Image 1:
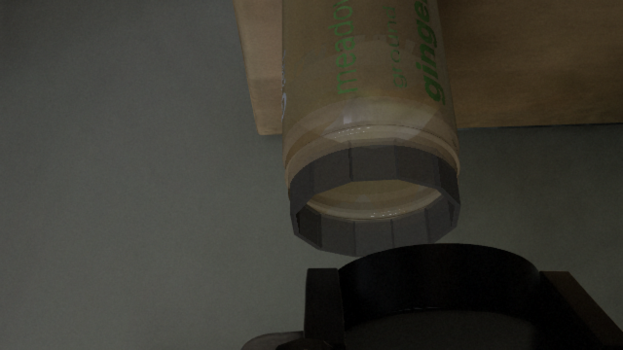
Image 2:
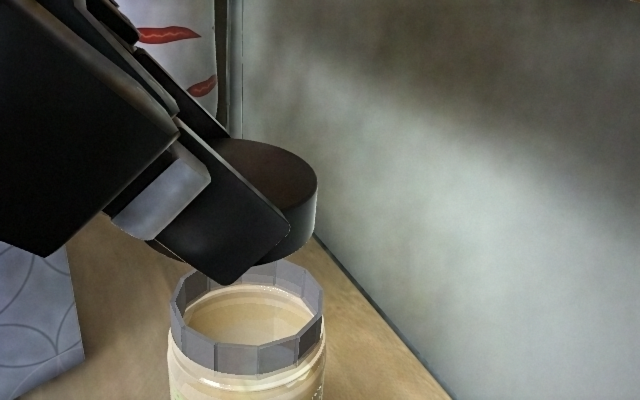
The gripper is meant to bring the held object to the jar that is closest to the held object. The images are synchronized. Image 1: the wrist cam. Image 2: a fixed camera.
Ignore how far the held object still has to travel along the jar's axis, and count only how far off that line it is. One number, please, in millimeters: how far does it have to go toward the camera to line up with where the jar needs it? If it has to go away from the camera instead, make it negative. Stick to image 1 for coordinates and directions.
-1.2 mm
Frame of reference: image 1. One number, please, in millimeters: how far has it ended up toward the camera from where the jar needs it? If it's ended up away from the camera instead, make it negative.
+1.2 mm
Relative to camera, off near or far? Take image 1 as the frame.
Near
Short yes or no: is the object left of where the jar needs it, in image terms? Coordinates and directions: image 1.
No
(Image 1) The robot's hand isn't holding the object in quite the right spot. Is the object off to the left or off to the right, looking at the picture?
It's off to the right.
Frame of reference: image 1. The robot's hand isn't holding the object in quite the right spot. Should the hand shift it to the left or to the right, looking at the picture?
It should shift it to the left.
